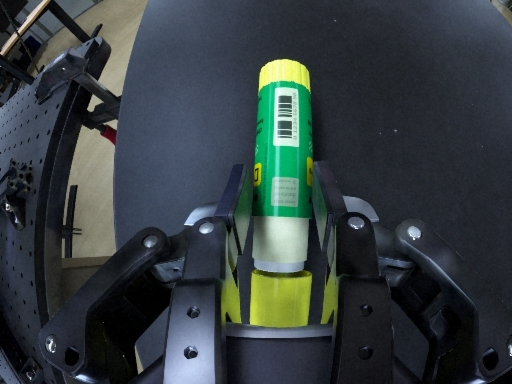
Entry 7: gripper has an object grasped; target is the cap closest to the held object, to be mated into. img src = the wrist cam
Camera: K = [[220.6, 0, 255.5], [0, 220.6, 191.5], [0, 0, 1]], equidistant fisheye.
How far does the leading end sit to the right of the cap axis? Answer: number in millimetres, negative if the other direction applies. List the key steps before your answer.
Leading end at (278, 267), cap at (281, 272)
Gap along the axis ≈ 2.8 mm
Pushed straight in, it lands at (278, 273)
Its miss has a component of 3.4 px to the left
Scale that way ≈ 1.99 px/mm
Offset = 3.4 / 1.99 = 1.7 mm
Final answer: -1.7
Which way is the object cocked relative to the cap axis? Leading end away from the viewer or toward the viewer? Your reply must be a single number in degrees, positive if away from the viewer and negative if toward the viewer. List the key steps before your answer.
If it were straight, the object would be seen about 81° from end-on
It's seen about 79° from end-on
Its back end leans 81 - 79 = 2° toward the viewer, so its leading end points away from the viewer
Final answer: 2
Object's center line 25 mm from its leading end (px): (281, 217)
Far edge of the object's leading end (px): (279, 263)
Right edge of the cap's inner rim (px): (309, 273)
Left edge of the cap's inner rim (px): (254, 271)
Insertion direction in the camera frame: [-0.05, 0.98, -0.19]
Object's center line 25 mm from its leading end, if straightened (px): (281, 218)
